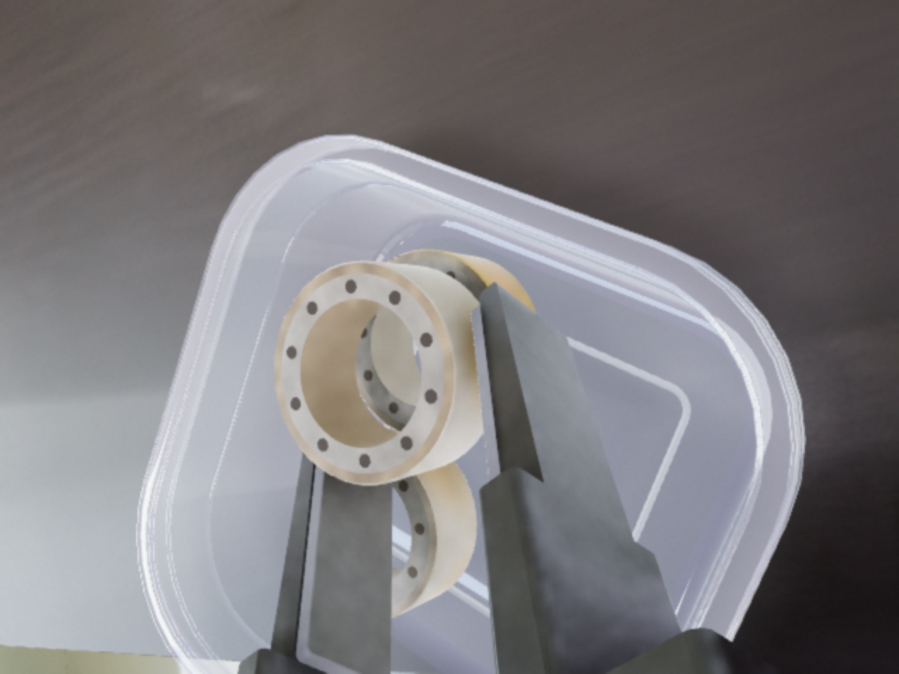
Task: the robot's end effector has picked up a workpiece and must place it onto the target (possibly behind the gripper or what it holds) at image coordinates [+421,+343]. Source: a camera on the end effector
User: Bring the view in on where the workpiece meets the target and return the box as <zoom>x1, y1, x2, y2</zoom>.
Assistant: <zoom>240, 110, 690, 560</zoom>
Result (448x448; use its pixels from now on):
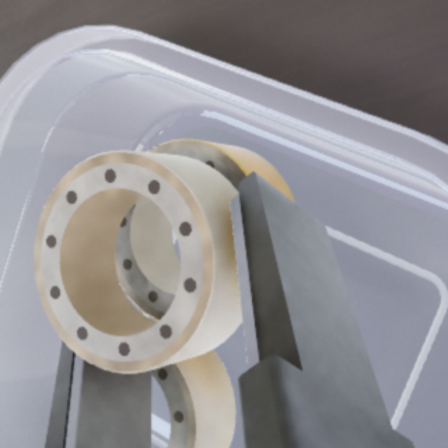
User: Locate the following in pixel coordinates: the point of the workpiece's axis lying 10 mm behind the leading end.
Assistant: [141, 259]
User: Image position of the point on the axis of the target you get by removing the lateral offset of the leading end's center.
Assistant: [146, 233]
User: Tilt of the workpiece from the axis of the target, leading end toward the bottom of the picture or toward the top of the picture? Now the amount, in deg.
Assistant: 1° up
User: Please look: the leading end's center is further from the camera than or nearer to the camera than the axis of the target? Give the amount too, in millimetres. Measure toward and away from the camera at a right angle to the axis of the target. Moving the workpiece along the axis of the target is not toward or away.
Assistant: 5.4 mm nearer
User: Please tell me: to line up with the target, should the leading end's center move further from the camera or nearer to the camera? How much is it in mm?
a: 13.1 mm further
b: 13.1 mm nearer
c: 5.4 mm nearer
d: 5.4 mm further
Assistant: d
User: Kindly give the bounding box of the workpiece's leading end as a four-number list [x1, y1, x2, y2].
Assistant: [88, 155, 261, 358]
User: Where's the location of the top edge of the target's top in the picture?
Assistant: [177, 138]
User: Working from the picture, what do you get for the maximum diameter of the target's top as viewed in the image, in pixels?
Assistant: 189
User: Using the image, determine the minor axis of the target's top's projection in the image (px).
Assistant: 157
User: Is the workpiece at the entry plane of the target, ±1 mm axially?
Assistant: no
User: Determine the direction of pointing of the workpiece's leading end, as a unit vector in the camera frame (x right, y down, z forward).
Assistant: [0.50, -0.02, 0.87]
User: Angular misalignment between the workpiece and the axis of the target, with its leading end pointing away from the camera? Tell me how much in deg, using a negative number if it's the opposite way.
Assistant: 1
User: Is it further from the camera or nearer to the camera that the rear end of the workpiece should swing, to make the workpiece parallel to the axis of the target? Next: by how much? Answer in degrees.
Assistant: 1° further
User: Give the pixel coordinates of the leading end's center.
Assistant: [169, 257]
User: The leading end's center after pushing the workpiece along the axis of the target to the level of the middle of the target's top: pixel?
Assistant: [202, 255]
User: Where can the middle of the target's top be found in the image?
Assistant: [180, 232]
